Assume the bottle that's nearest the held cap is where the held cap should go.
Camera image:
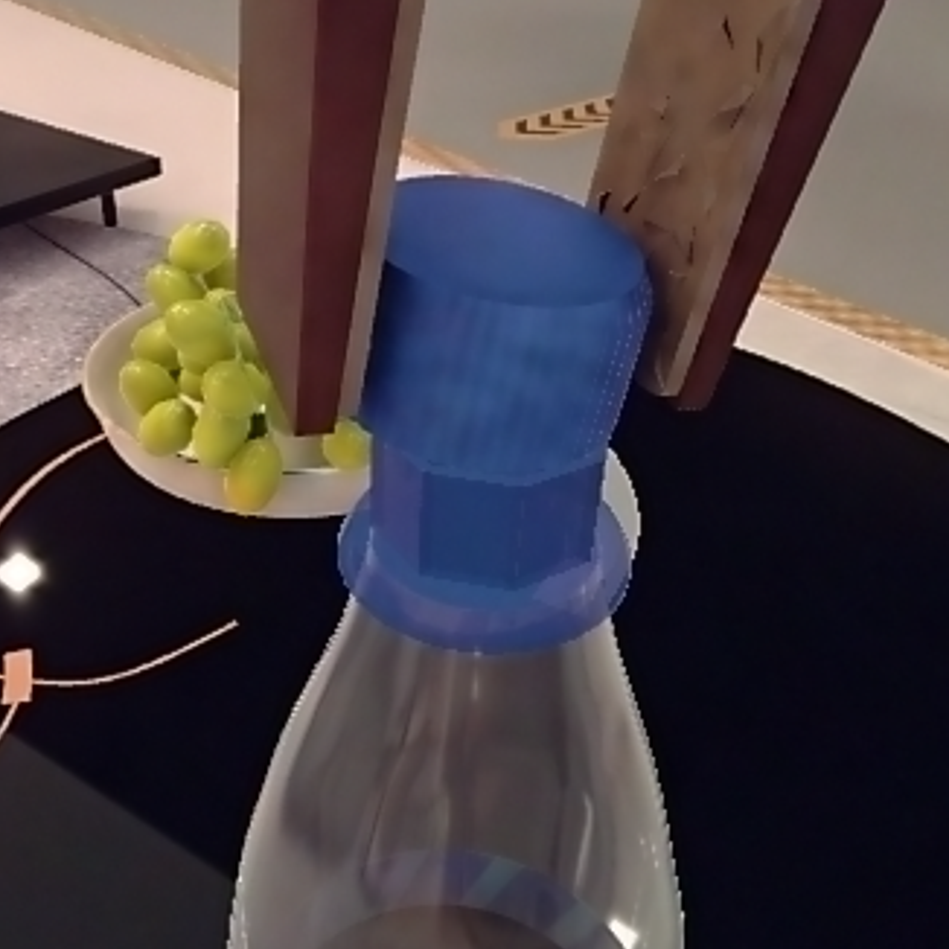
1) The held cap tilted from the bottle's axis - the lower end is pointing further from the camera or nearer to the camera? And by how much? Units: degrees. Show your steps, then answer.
Lower end at (469, 381)
10 mm back along its center line: (488, 292)
If it were straight, that would be at (475, 288)
The difference has a component of 2.0 px nearer to the camera
At about 4.31 px/mm, that's 2.0 / 4.31 = 0.5 mm
Its back end leans asin(0.5 / 10) = 3° that way, so its lower end points further from the camera
So: 3° further
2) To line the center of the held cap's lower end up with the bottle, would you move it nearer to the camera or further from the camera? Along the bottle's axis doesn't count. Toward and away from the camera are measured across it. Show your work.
Lower end at (469, 381), bottle at (494, 418)
Gap along the axis ≈ 3.6 mm
Pushed straight on, it lands at (467, 412)
Its miss has a component of 4.4 px further from the camera
Scale that way ≈ 4.95 px/mm
Offset = 4.4 / 4.95 = 0.9 mm
So: Nearer
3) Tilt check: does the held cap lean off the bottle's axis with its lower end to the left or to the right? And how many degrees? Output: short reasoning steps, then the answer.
Lower end at (469, 381)
10 mm back along its center line: (488, 292)
If it were straight, that would be at (475, 288)
The difference has a component of 13.2 px to the right
At about 10.48 px/mm, that's 13.2 / 10.48 = 1.3 mm
Its back end leans asin(1.3 / 10) = 7° that way, so its lower end points to the left
So: 7° left
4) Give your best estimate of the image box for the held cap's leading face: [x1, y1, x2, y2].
[318, 305, 617, 472]
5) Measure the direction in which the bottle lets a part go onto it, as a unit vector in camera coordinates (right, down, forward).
[-0.05, 0.84, 0.54]
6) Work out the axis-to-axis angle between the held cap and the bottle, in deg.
8
